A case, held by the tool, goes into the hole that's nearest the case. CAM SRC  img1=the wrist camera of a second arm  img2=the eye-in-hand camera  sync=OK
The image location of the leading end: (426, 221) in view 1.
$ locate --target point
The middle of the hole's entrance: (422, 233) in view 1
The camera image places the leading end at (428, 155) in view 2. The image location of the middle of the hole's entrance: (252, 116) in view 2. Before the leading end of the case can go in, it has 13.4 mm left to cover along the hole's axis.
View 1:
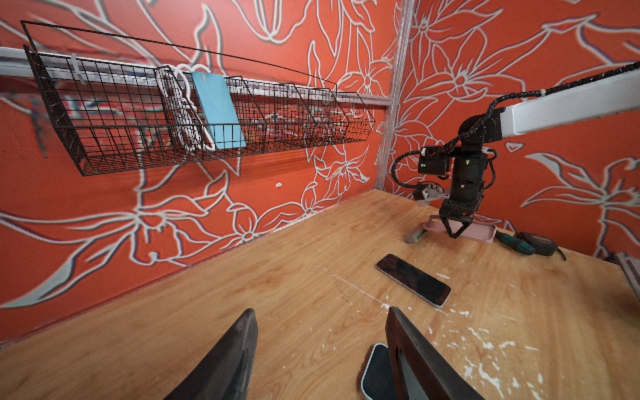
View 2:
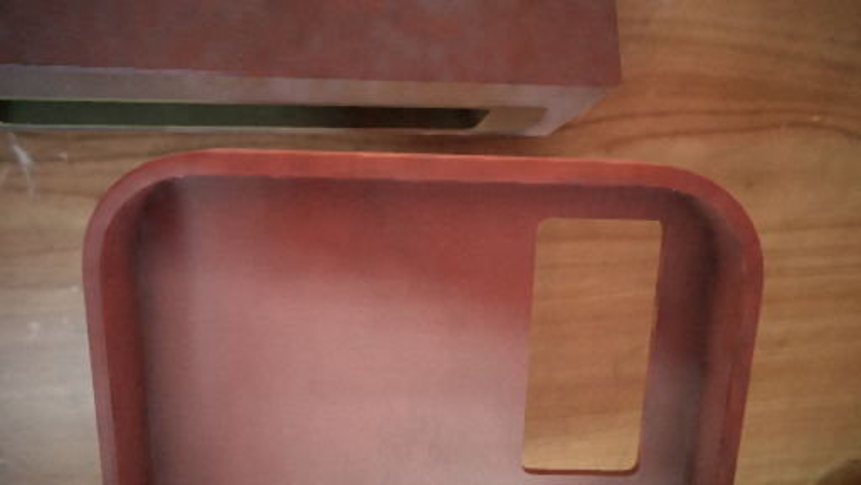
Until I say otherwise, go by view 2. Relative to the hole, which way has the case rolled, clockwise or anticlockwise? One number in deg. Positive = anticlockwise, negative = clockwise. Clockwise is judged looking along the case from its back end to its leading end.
+11
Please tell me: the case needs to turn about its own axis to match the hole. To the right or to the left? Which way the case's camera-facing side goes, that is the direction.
right
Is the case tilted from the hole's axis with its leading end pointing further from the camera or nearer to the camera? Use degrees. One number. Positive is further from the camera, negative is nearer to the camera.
-17
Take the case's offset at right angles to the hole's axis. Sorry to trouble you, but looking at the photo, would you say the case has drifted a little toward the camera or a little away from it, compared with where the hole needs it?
toward
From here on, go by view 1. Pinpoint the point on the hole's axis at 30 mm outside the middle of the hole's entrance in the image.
(432, 233)
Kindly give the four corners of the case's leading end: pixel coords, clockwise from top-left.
(430, 214), (430, 217), (422, 228), (422, 225)
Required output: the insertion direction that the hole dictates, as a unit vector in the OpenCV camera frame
[-0.61, 0.17, 0.77]
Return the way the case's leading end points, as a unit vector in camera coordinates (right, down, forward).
[-0.67, -0.12, 0.74]
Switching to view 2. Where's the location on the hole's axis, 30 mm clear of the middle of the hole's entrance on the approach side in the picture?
(256, 309)
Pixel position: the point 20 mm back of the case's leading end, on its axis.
(424, 324)
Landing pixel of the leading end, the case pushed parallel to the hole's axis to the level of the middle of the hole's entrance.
(423, 39)
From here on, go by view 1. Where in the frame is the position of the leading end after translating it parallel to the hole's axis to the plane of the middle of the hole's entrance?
(422, 221)
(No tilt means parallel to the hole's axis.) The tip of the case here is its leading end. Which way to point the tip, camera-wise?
Away from the camera.
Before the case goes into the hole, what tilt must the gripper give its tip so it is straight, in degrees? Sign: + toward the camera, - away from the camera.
-5°
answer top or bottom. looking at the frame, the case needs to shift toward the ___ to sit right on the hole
bottom
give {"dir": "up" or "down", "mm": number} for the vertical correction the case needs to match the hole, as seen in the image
{"dir": "down", "mm": 35}
